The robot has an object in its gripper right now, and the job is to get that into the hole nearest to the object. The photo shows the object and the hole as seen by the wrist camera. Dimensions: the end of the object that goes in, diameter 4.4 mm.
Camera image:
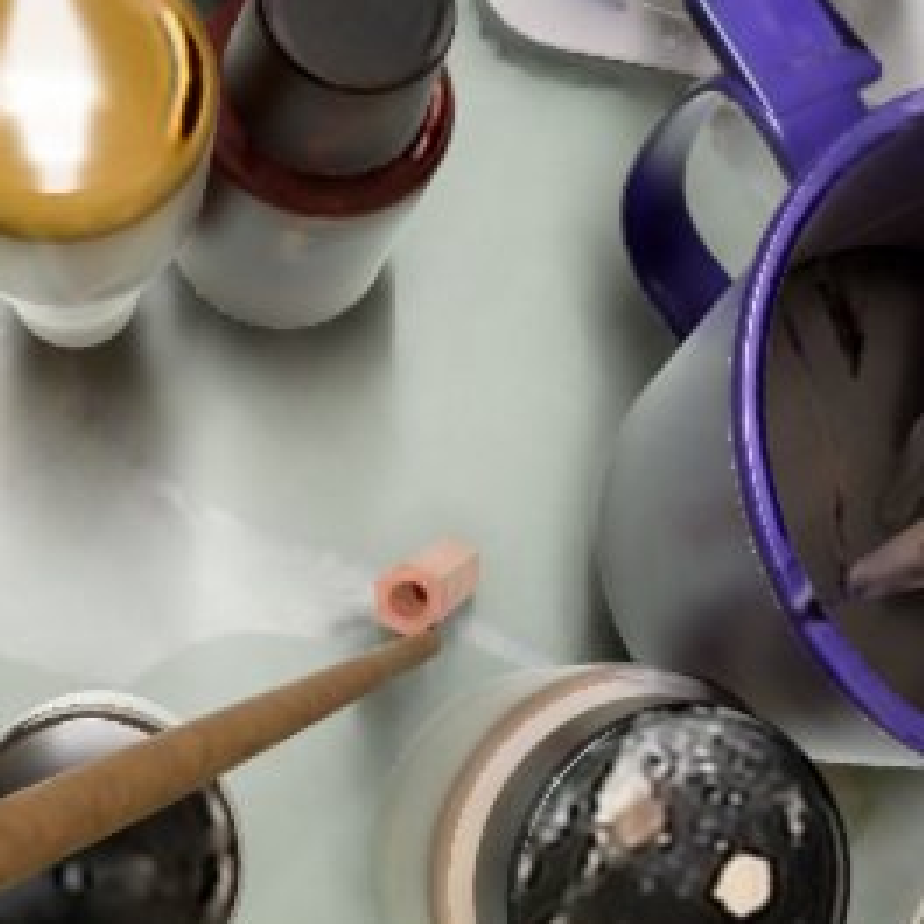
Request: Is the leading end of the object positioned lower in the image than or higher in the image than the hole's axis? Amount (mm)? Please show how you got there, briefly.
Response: Leading end at (432, 641), hole at (408, 600)
Gap along the axis ≈ 1.4 mm
Pushed straight in, it lands at (433, 640)
Its miss has a component of 39.5 px toward the bottom of the picture
Scale that way ≈ 7.4 px/mm
Offset = 39.5 / 7.4 = 5.3 mm
Answer: lower, 5.3 mm
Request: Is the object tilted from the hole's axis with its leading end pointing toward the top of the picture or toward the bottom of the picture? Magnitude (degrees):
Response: up, 1°
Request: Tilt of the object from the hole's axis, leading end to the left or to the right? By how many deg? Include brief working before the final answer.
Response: Leading end at (432, 641)
50 mm back along its center line: (286, 709)
If it were straight, that would be at (359, 709)
The difference has a component of 73.5 px to the left
At about 9.25 px/mm, that's 73.5 / 9.25 = 7.9 mm
Its back end leans asin(7.9 / 50) = 9° that way, so its leading end points to the right
Answer: right, 9°
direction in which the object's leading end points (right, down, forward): [0.38, -0.14, 0.92]
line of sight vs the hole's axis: 12°
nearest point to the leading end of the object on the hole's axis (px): (406, 601)
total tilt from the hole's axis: 9°
